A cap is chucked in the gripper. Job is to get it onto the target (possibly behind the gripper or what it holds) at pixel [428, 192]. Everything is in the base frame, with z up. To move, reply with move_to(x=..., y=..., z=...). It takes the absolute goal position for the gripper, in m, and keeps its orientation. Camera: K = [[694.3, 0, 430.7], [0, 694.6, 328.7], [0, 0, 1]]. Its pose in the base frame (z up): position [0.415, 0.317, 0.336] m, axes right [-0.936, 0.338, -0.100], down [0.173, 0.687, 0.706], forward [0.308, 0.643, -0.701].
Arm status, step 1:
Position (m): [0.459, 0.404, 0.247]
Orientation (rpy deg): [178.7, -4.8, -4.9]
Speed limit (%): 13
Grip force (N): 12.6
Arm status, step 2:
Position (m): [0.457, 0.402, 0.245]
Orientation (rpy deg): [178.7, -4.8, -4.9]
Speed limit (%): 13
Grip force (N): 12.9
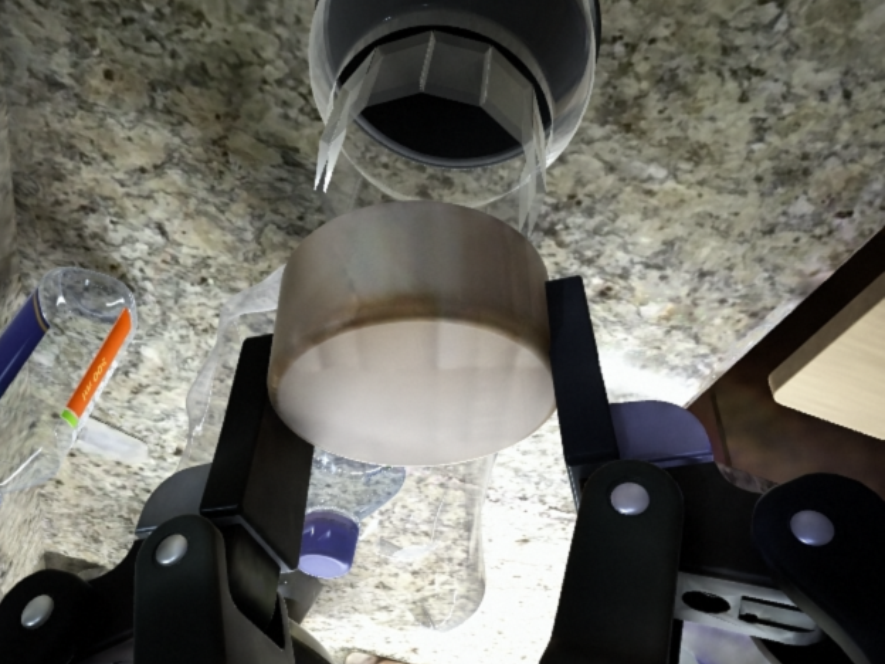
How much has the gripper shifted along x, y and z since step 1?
[-0.002, -0.002, -0.002]
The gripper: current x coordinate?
0.457 m
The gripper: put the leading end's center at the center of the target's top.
move_to(x=0.451, y=0.389, z=0.231)
